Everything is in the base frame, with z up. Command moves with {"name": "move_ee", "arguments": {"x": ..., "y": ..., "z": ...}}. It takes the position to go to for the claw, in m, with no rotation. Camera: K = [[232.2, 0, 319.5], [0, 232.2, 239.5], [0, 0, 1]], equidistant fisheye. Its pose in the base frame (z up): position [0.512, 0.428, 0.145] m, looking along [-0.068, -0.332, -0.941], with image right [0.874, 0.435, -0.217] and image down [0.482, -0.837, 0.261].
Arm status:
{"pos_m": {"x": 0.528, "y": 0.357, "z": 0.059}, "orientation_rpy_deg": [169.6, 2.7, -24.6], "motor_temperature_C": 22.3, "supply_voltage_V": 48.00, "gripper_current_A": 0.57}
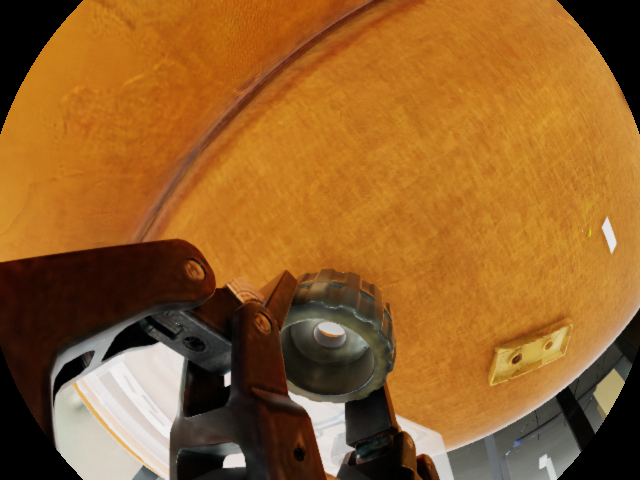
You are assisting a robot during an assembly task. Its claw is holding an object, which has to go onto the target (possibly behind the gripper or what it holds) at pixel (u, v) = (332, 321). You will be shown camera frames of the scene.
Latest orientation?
[169.6, 2.7, -24.6]

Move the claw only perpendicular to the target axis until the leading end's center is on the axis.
{"name": "move_ee", "arguments": {"x": 0.527, "y": 0.357, "z": 0.059}}
